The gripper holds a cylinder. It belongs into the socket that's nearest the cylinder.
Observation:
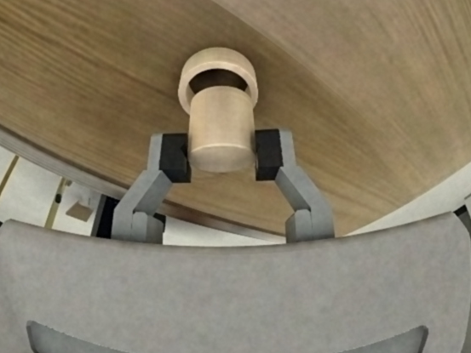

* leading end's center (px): [221, 104]
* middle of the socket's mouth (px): [217, 96]
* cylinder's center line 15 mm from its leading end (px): [221, 131]
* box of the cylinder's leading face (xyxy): [191, 84, 252, 120]
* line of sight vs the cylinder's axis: 54°
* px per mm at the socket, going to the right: 2.0
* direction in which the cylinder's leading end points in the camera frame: [0.00, -0.84, 0.54]
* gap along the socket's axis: 7.2 mm
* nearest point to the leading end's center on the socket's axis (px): [217, 105]
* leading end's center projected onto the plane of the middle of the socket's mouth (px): [221, 95]
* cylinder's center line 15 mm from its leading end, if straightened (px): [221, 127]
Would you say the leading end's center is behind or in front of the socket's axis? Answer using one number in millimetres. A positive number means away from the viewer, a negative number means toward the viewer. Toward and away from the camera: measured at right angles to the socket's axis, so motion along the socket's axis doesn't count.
-0.8
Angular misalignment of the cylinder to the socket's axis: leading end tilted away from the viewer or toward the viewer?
toward
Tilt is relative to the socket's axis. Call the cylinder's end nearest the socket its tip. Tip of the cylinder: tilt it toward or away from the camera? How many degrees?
Away, 13°
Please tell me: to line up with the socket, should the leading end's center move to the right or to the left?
left
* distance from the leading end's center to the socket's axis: 2.1 mm
